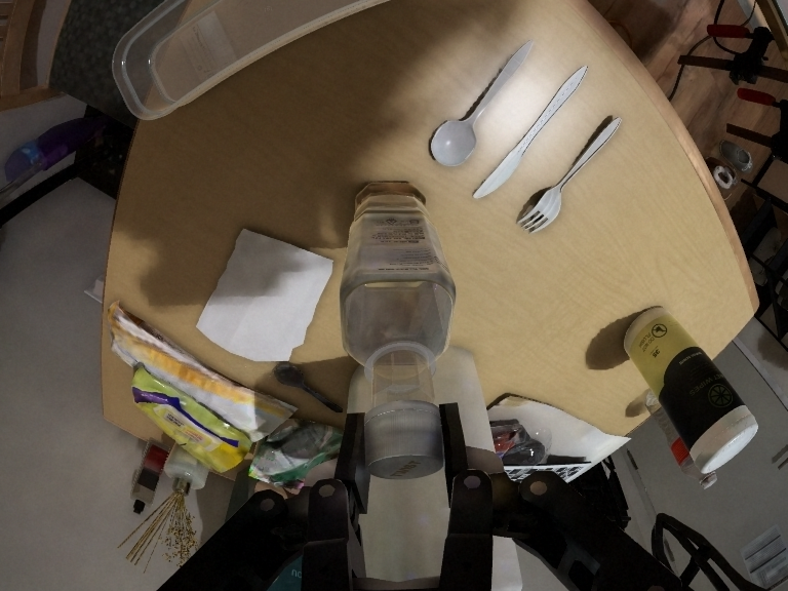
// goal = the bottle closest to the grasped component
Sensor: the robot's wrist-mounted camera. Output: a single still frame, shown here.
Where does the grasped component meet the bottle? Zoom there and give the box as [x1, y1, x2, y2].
[350, 380, 470, 500]
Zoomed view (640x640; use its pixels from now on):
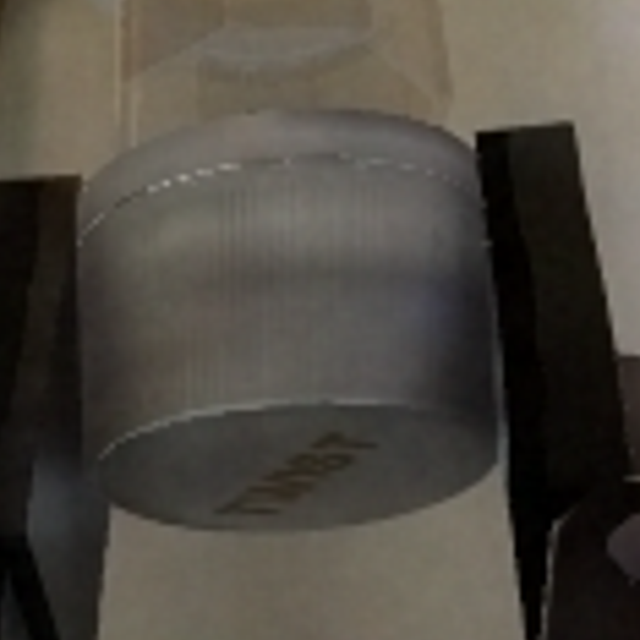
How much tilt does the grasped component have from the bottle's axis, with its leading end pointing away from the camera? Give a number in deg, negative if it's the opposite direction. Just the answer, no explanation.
-10
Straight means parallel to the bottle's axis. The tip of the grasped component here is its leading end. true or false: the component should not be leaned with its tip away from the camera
false
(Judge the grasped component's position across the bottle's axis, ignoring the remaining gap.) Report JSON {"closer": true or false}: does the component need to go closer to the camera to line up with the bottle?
{"closer": true}
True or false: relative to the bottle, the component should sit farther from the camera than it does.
False
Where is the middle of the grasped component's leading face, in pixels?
(282, 210)
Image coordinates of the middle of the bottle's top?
(281, 133)
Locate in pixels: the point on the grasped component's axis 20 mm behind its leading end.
(298, 456)
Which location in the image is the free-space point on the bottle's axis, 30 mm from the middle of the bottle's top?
(302, 479)
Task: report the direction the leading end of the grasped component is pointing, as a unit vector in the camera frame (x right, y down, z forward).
[-0.04, -0.69, 0.73]
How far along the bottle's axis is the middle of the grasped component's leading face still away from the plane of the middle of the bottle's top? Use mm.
5 mm
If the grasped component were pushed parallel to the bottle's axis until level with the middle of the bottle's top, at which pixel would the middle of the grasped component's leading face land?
(279, 162)
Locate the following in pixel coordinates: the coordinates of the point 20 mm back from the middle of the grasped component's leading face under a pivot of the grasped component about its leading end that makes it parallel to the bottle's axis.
(295, 436)
